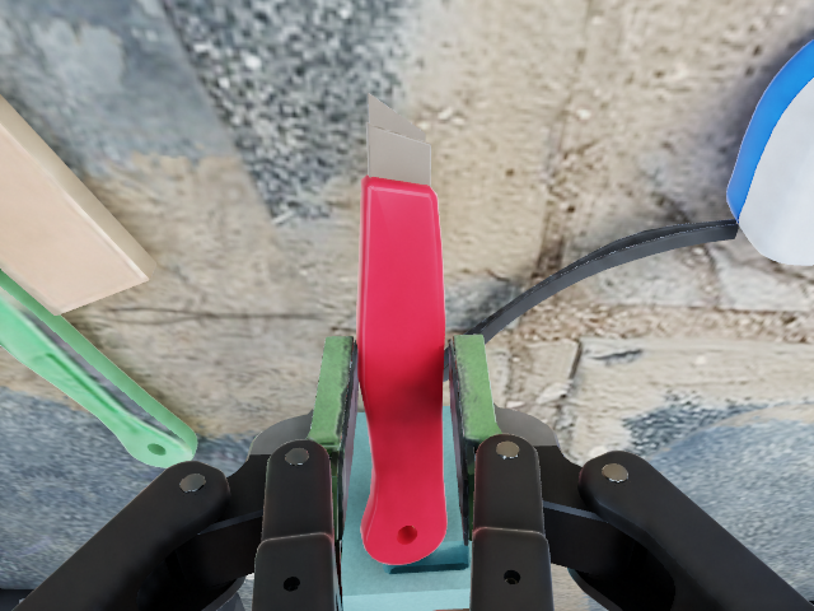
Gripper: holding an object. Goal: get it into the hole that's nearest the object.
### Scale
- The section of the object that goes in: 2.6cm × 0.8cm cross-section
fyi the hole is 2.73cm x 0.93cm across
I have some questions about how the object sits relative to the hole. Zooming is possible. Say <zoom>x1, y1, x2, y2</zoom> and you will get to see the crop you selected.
<zoom>260, 300, 570, 610</zoom>
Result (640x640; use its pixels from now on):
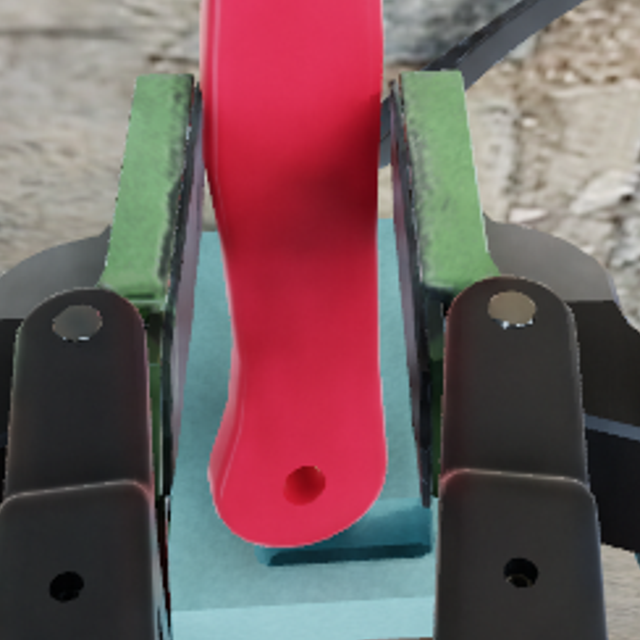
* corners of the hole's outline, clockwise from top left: (255, 507), (430, 496), (436, 556), (254, 567)
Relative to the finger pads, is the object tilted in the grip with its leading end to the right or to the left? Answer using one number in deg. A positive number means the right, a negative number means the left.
0
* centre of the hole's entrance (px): (343, 531)
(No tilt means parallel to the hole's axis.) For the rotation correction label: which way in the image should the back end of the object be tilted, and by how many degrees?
Left, 7°
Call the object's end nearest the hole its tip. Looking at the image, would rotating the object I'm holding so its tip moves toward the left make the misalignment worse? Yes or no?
Yes
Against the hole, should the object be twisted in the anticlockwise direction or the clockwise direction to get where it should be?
clockwise
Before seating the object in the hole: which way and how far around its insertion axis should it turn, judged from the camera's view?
clockwise 13°
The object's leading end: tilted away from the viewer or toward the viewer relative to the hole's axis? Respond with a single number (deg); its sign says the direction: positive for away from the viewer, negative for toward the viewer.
-13
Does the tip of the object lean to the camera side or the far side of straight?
It leans to the camera side, by 13°.
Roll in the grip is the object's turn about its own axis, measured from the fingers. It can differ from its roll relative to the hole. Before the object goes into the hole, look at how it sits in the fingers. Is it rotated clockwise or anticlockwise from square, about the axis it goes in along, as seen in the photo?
It's rotated anticlockwise from square.
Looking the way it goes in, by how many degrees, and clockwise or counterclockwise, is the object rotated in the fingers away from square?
It's rotated 13° counterclockwise away from square.
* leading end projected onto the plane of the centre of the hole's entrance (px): (301, 538)
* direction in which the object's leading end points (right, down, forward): [0.02, 0.87, 0.49]
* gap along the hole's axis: 2.9 mm
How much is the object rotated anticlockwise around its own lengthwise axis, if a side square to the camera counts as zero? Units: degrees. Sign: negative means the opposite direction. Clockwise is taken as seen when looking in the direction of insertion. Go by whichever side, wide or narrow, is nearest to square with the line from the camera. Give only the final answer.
+12
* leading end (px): (299, 529)
